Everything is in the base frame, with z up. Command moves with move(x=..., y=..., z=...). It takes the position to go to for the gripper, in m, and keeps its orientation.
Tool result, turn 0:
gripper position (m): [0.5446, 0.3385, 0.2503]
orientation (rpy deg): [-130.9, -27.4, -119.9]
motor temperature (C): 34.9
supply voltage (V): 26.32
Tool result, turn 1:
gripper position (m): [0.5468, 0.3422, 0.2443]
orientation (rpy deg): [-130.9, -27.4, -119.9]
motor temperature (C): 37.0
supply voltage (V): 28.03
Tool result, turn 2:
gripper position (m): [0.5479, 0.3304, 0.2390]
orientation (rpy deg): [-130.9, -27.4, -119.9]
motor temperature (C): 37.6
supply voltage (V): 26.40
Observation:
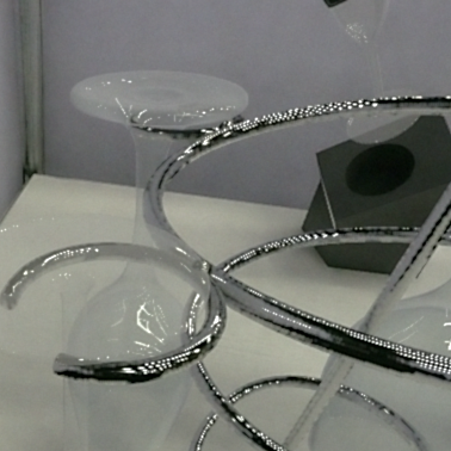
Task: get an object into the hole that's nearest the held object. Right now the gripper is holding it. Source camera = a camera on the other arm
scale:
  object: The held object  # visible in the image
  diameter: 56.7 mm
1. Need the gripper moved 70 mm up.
move(x=0.5479, y=0.3304, z=0.3090)
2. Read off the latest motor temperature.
37.6 C
